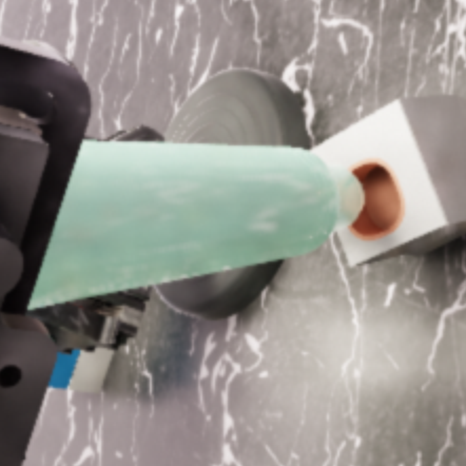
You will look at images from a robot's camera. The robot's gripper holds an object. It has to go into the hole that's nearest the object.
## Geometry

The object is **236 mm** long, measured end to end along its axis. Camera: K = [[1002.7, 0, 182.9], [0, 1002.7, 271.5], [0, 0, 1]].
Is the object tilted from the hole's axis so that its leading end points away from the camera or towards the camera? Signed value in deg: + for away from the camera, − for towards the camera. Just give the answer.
13.3
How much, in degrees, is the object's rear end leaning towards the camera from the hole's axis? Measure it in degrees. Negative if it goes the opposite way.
13.3
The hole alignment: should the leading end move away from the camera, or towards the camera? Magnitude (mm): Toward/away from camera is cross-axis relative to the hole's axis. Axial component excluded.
8.6 mm towards
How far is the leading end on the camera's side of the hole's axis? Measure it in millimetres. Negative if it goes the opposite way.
-8.6
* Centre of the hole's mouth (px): [369, 199]
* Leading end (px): [342, 197]
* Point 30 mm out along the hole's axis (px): [310, 210]
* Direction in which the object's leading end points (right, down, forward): [0.55, -0.10, 0.83]
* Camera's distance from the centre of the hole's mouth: 32.8 cm
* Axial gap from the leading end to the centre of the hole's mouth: 2.8 mm
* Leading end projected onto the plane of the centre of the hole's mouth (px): [347, 196]
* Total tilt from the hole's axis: 13.5°
